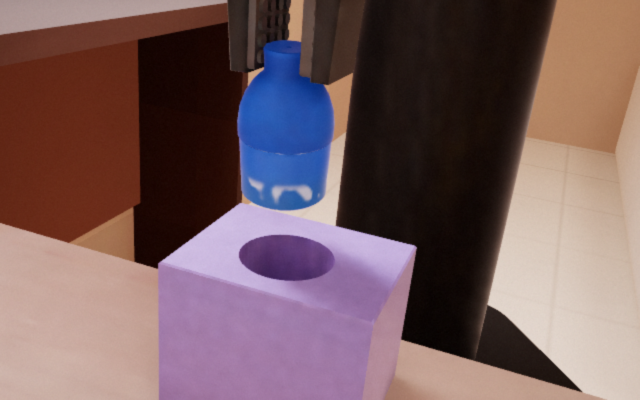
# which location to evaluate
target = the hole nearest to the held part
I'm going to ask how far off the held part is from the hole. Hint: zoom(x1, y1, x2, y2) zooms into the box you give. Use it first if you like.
zoom(90, 0, 470, 380)
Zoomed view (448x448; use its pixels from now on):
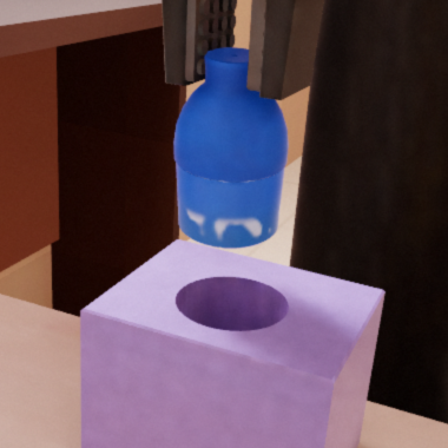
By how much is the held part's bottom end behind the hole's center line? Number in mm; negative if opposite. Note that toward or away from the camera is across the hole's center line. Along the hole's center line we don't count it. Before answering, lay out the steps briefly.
Bottom at (228, 225), hole at (232, 302)
Gap along the axis ≈ 17.6 mm
Pushed straight in, it lands at (223, 291)
Its miss has a component of 10.0 px away from the viewer
Scale that way ≈ 1.92 px/mm
Offset = 10.0 / 1.92 = 5.2 mm
Answer: 5.2
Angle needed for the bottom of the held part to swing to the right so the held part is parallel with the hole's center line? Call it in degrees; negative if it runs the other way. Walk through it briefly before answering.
Bottom at (228, 225)
30 mm back along its center line: (232, 104)
If it were straight, that would be at (238, 101)
The difference has a component of 5.0 px to the left
At about 4.54 px/mm, that's 5.0 / 4.54 = 1.1 mm
Its top leans asin(1.1 / 30) = 2° that way, so its bottom points to the right
Answer: -2
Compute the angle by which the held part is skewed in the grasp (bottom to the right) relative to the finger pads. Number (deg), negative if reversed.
-2
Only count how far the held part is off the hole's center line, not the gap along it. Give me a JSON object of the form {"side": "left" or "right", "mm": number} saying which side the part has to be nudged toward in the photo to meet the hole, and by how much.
{"side": "right", "mm": 2.4}
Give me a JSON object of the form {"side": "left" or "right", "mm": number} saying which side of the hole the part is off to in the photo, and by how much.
{"side": "left", "mm": 2.4}
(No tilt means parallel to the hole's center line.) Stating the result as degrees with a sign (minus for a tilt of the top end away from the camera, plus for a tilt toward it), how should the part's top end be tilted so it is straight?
-5°
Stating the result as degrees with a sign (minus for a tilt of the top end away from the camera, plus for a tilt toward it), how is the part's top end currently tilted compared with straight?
+5°
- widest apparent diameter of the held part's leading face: 99 px
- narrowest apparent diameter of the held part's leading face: 46 px
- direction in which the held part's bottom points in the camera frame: [-0.06, 0.88, 0.48]
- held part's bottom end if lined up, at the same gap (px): (238, 235)
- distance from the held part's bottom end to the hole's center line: 5.7 mm
